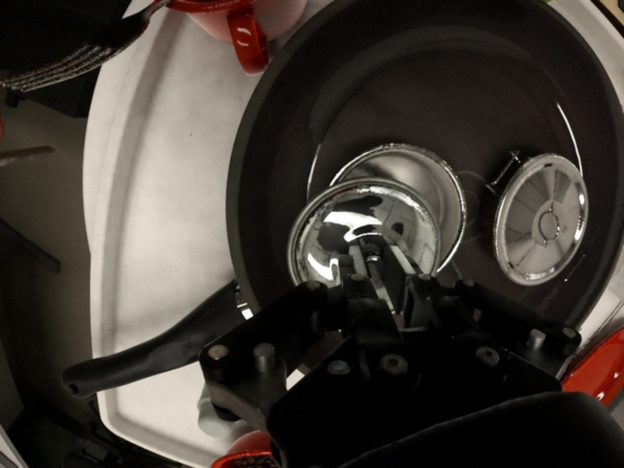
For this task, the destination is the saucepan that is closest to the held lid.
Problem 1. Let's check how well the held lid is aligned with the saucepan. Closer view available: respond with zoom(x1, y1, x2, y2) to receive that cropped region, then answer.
zoom(170, 10, 540, 380)
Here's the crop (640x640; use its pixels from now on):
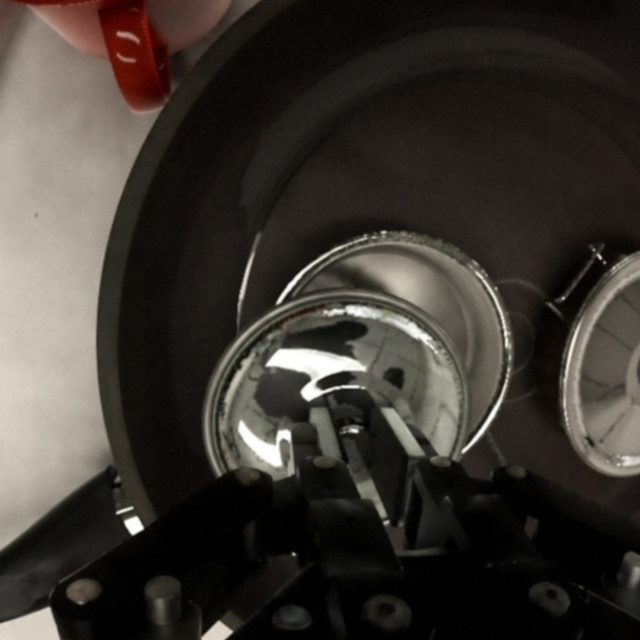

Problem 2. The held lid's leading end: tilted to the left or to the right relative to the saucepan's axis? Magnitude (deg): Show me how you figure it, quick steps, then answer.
Leading end at (341, 423)
20 mm back along its center line: (351, 450)
If it were straight, that would be at (352, 448)
The difference has a component of 0.1 px to the left
At about 3.17 px/mm, that's 0.1 / 3.17 = 0.0 mm
Its back end leans asin(0.0 / 20) = 0° that way
Answer: 0°

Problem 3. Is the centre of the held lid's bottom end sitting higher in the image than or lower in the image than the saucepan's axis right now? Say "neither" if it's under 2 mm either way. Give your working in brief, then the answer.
Leading end at (341, 423), saucepan at (394, 368)
Gap along the axis ≈ 13.3 mm
Pushed straight on, it lands at (335, 409)
Its miss has a component of 41.6 px toward the bottom of the picture
Scale that way ≈ 2.62 px/mm
Offset = 41.6 / 2.62 = 15.9 mm
Answer: Lower

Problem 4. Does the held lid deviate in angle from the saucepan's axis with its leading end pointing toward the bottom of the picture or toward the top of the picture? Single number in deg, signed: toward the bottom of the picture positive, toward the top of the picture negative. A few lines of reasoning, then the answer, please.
Leading end at (341, 423)
20 mm back along its center line: (351, 450)
If it were straight, that would be at (352, 448)
The difference has a component of 2.1 px toward the bottom of the picture
At about 2.95 px/mm, that's 2.1 / 2.95 = 0.7 mm
Its back end leans asin(0.7 / 20) = 2° that way, so its leading end points toward the top of the picture
Answer: -2
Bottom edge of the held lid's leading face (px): (331, 535)
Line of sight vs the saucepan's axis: 23°
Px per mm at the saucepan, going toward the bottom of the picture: 2.7
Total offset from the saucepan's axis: 26.3 mm
